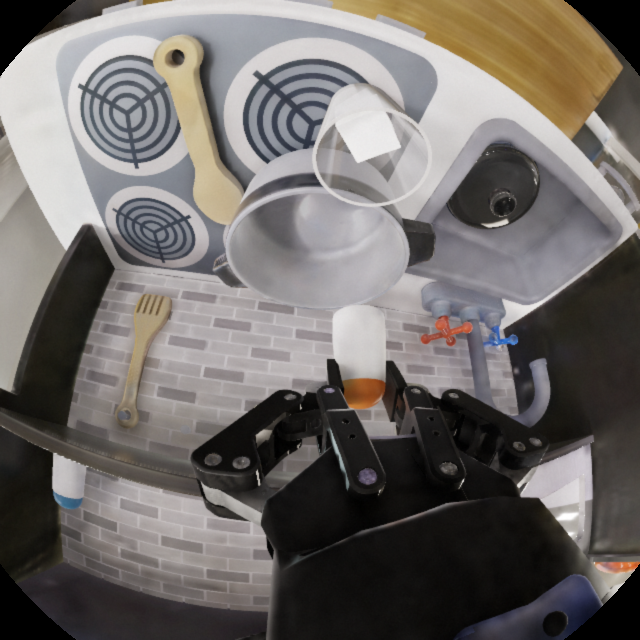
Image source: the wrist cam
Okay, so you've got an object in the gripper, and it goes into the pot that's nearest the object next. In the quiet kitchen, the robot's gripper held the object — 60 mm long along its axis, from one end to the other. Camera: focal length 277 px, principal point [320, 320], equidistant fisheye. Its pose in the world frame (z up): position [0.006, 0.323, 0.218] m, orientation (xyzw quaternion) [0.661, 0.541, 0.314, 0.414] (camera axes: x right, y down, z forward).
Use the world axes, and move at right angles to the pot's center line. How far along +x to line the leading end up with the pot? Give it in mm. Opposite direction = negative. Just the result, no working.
-19.4

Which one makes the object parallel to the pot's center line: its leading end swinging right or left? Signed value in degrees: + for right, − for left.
+0.3

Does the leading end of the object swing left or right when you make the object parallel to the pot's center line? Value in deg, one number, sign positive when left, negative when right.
-0.3

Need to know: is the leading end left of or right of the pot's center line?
Right

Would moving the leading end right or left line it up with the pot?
Left

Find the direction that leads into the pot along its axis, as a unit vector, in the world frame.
[0.00, 0.00, -1.00]

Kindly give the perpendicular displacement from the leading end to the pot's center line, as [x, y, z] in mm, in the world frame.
[-19.4, -24.9, 0.0]

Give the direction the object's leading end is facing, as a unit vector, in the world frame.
[0.01, -0.01, -1.00]

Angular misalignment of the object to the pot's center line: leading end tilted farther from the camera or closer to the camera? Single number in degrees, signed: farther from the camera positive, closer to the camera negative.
+0.7

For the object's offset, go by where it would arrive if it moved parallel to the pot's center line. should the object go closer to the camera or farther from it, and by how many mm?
closer to the camera, 15.0 mm

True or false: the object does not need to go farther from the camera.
True

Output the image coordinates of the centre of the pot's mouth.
[316, 264]

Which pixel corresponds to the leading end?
[358, 317]

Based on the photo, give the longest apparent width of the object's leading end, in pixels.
51

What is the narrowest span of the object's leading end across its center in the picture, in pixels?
25

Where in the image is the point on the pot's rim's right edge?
[403, 265]

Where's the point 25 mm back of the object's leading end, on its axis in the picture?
[359, 352]

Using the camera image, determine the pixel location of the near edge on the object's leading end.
[360, 303]

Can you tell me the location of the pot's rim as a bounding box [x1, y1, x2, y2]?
[229, 194, 405, 308]

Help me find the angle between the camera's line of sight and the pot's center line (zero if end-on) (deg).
51.3

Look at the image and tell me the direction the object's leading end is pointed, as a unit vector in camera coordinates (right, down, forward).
[0.03, -0.88, 0.47]

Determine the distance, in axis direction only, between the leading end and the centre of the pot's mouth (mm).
31.7

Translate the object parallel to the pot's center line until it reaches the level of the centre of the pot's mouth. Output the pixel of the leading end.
[356, 278]
